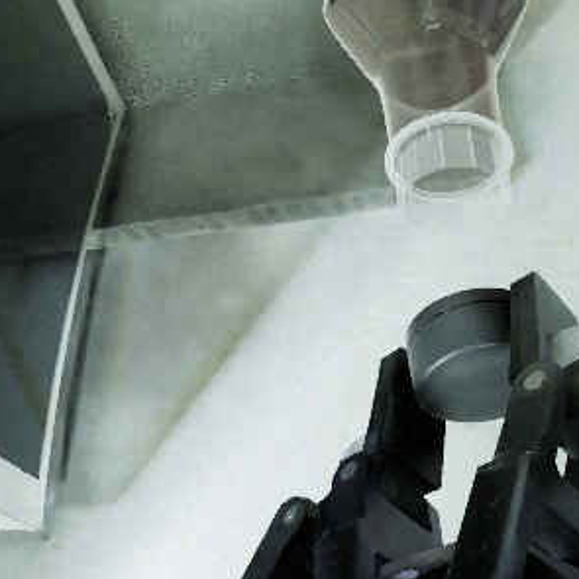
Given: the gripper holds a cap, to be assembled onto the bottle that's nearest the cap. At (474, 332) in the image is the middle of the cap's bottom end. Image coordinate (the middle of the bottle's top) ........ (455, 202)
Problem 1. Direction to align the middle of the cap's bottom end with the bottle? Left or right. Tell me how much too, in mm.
0.3 mm left

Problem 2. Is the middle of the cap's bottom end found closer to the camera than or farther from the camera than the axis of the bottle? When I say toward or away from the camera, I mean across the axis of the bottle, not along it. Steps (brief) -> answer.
Leading end at (474, 332), bottle at (455, 202)
Gap along the axis ≈ 36.6 mm
Pushed straight on, it lands at (459, 225)
Its miss has a component of 23.1 px farther from the camera
Scale that way ≈ 2.08 px/mm
Offset = 23.1 / 2.08 = 11.1 mm
Final answer: farther

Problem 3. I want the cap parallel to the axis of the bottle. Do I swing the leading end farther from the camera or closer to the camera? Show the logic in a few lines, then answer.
If it were straight, the cap would be seen about 62° from end-on
It's seen about 56° from end-on
Its tail end leans 62 - 56 = 6° closer to the camera, so its leading end points farther from the camera
Final answer: closer

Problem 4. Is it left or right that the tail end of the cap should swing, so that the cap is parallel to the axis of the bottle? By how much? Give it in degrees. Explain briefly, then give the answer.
Leading end at (474, 332)
10 mm back along its center line: (481, 362)
If it were straight, that would be at (479, 365)
The difference has a component of 2.3 px right
At about 3.8 px/mm, that's 2.3 / 3.8 = 0.6 mm
Its tail end leans asin(0.6 / 10) = 3° that way, so its leading end points left
Final answer: 3° left
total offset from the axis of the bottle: 11.1 mm
